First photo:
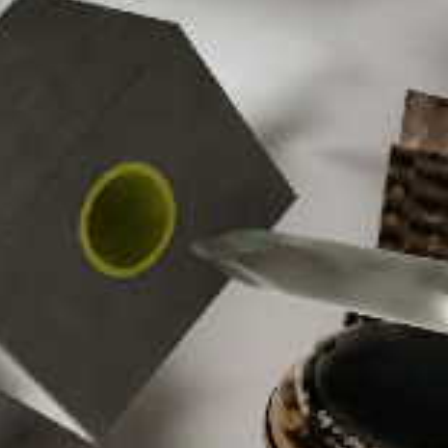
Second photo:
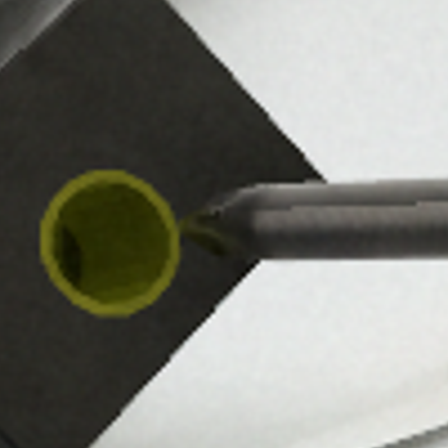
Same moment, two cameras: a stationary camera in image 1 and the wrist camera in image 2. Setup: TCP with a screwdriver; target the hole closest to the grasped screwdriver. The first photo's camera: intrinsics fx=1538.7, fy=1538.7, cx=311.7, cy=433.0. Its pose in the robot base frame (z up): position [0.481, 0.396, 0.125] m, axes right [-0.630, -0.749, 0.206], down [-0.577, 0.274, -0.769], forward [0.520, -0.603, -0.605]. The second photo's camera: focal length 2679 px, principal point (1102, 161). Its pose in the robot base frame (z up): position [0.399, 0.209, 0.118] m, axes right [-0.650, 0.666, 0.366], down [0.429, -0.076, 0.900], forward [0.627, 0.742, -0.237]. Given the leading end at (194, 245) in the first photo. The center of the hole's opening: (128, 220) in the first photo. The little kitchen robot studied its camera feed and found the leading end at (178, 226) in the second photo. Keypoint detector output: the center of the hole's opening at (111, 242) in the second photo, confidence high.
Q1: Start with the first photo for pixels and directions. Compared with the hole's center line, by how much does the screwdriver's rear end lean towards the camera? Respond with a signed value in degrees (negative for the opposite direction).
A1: 1.4
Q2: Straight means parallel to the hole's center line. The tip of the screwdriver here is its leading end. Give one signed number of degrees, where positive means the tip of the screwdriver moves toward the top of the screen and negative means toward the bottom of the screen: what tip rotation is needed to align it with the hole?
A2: 6.3
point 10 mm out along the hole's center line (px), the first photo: (190, 244)
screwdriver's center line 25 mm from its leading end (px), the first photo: (385, 284)
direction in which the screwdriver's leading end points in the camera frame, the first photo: [-0.68, -0.21, 0.70]
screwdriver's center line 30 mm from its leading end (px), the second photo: (393, 219)
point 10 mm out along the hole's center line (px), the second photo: (175, 226)
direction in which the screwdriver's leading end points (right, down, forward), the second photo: [-0.72, 0.03, 0.69]
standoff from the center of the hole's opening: 11 mm
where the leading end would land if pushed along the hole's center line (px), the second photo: (111, 243)
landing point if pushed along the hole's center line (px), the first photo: (128, 220)
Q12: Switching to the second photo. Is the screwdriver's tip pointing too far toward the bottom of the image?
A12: No
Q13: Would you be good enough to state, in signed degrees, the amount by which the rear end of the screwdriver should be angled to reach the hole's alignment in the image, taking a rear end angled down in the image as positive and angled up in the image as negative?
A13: -5.9°
